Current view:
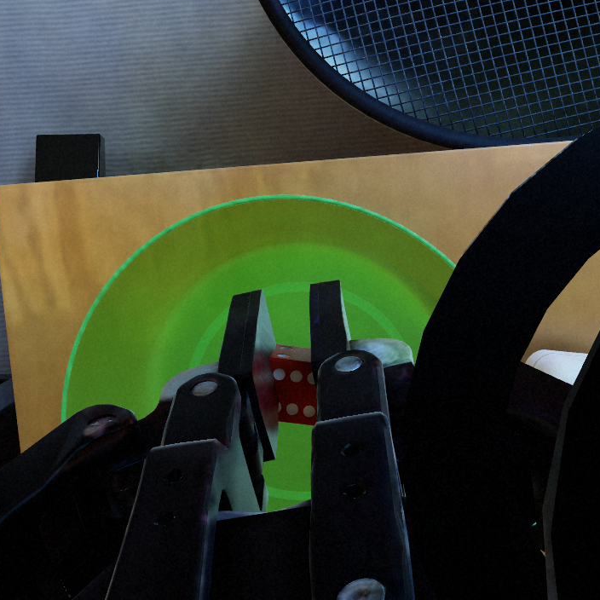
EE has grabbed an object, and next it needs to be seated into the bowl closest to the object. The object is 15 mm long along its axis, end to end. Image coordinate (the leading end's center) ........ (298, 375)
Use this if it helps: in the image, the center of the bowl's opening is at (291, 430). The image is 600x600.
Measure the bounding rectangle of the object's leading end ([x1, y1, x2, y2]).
[264, 342, 331, 408]

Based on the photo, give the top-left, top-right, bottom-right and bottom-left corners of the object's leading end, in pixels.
(271, 342), (331, 350), (324, 408), (264, 401)

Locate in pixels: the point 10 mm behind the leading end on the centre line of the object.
(295, 387)

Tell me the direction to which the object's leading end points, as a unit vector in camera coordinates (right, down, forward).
[0.02, -0.14, 0.99]

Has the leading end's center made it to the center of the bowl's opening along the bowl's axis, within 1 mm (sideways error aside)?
No

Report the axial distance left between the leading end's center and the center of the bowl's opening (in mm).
11.1

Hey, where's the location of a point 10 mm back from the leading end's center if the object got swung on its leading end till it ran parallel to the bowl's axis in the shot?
(295, 385)

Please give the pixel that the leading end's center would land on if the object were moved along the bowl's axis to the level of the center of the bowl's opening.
(300, 365)

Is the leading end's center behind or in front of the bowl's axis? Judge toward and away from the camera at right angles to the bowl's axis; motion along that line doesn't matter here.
In front

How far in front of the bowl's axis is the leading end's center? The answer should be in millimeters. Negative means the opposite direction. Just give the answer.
16.8

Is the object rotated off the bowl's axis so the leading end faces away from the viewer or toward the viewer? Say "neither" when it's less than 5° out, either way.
neither

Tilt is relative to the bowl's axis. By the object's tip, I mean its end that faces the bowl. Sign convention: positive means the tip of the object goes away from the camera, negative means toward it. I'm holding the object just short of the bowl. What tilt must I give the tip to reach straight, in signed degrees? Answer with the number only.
2

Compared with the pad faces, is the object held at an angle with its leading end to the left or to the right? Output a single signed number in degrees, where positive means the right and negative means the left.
0

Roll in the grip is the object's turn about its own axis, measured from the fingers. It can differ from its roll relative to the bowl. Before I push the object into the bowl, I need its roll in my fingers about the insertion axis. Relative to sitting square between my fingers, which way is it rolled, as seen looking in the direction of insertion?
Clockwise

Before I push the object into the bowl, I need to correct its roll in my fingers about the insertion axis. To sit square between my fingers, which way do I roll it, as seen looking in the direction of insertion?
Counterclockwise
